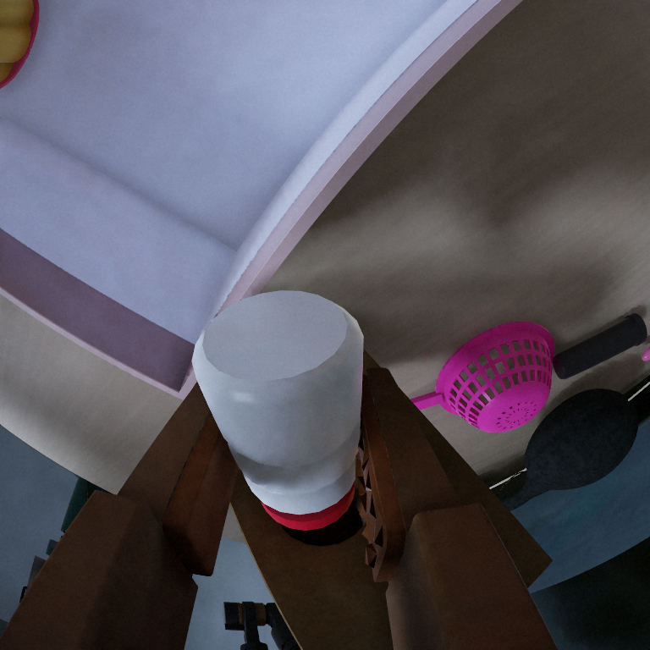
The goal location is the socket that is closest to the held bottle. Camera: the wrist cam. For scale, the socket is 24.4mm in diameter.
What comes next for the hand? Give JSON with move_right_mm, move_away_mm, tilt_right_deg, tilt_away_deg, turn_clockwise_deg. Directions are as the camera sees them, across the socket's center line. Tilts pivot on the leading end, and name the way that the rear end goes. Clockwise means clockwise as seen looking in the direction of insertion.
{"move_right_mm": 3.1, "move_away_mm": 0.9, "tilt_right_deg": 3, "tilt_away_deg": -3, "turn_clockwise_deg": 0}

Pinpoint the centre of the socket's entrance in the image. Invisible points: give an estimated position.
(321,499)

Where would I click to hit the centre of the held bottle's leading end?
(307,488)

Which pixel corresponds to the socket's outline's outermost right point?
(370,494)

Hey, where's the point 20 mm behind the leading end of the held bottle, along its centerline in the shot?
(296,439)

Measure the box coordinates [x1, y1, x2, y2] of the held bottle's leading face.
[260, 448, 355, 532]

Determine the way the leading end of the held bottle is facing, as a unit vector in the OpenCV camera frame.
[0.05, 0.80, 0.59]

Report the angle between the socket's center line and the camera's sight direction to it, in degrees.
21

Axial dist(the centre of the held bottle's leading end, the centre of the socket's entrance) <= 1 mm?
No

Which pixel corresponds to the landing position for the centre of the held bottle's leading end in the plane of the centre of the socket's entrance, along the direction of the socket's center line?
(309,503)

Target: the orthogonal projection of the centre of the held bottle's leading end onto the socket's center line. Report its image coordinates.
(321,483)
